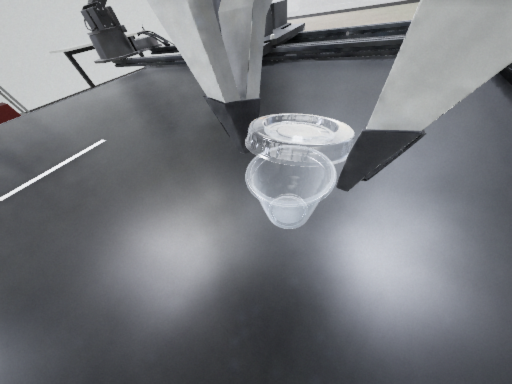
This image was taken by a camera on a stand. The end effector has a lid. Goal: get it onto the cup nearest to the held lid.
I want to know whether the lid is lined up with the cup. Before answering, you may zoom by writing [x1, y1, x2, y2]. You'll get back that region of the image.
[240, 80, 420, 260]
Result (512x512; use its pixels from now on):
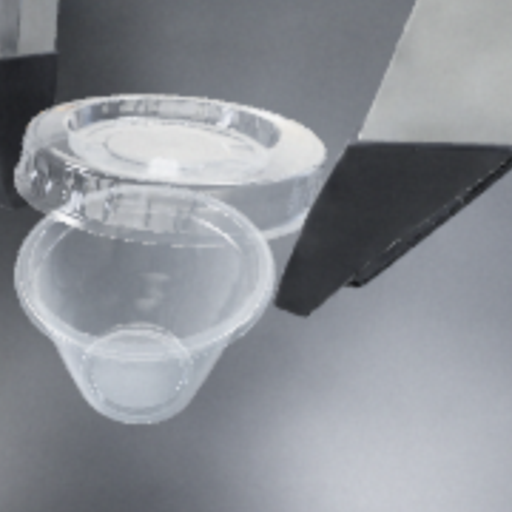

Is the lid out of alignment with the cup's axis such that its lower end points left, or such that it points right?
Left

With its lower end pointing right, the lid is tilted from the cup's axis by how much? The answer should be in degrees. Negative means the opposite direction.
-6

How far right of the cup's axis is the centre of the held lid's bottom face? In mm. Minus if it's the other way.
3.1

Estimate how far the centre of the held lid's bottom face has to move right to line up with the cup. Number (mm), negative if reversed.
-3.1

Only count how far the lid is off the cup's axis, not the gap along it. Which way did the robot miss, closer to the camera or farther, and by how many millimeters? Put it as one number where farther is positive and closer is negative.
+6.4 mm

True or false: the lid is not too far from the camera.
False

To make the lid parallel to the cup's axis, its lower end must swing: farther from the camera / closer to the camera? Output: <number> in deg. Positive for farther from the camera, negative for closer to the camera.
12

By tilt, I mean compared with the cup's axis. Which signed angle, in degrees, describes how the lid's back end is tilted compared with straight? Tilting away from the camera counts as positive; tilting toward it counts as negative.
+12°

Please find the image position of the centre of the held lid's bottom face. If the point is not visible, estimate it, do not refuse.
(161,175)

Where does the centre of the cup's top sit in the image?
(138,255)

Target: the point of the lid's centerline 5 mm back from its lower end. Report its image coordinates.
(166,143)

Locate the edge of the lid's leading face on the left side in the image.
(18,164)

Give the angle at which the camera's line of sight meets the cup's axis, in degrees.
48

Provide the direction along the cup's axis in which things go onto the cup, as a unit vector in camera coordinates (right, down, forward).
[0.13, 0.65, 0.75]

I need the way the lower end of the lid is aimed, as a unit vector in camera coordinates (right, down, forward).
[-0.01, 0.79, 0.62]

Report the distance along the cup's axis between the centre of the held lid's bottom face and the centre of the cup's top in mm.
11.5 mm

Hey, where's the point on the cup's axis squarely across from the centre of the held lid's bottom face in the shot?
(139,199)

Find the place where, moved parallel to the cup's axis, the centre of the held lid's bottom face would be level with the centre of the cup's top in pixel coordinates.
(157,231)
